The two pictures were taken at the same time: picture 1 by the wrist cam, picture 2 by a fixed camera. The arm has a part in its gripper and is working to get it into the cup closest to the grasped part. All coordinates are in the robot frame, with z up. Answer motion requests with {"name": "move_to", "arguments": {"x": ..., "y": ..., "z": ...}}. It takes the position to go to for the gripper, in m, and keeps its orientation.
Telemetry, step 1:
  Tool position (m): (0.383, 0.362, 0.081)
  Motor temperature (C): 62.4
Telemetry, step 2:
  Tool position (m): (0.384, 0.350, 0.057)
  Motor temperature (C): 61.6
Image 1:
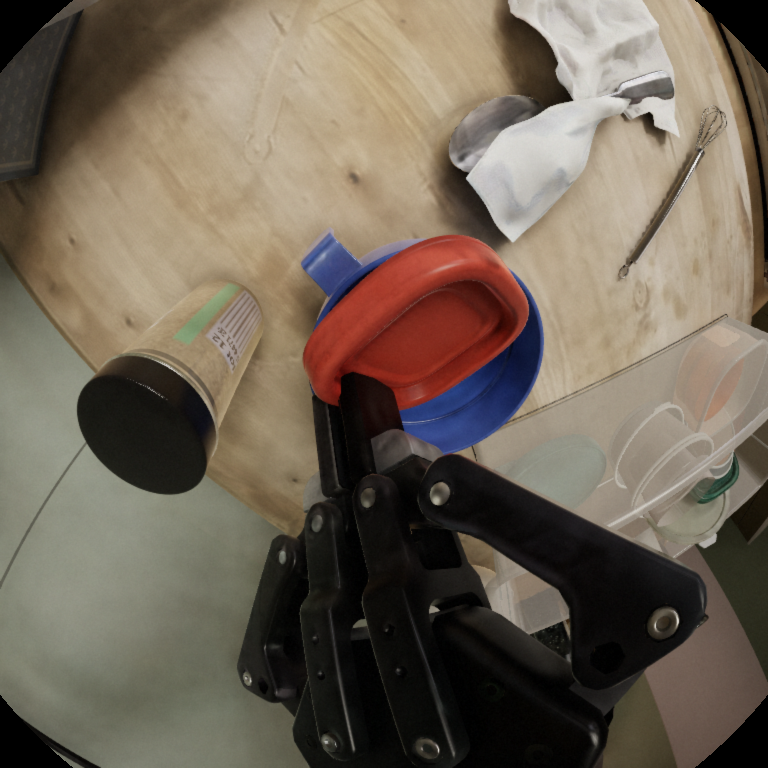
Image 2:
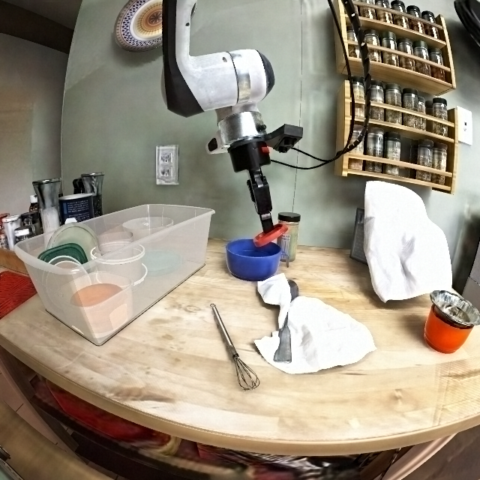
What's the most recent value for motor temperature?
61.6 C
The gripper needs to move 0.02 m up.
{"name": "move_to", "arguments": {"x": 0.384, "y": 0.350, "z": 0.077}}
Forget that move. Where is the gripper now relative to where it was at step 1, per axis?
(0.001, -0.012, -0.024)
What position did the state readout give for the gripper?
(0.384, 0.350, 0.057)
